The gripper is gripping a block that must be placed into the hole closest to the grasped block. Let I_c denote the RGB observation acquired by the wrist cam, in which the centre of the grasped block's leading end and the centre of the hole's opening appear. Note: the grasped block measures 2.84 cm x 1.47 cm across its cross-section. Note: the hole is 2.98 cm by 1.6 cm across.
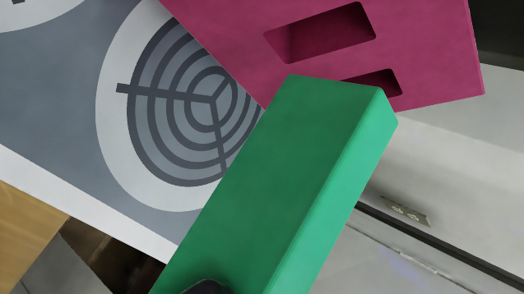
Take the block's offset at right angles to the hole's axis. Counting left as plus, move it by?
6.5 mm
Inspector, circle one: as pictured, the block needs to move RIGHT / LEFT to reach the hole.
Left
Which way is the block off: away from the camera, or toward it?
toward
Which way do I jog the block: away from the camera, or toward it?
away
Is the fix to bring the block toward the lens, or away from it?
Away from the lens, 4.5 mm.
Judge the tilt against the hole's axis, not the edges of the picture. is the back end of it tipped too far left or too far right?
left
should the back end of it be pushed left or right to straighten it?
right
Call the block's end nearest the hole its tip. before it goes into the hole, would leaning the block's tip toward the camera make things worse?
yes
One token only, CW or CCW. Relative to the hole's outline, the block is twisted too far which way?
CCW
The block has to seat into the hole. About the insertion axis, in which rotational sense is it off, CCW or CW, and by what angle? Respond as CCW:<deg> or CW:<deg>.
CCW:2
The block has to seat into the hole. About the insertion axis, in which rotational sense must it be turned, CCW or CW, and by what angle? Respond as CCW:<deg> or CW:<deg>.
CW:2
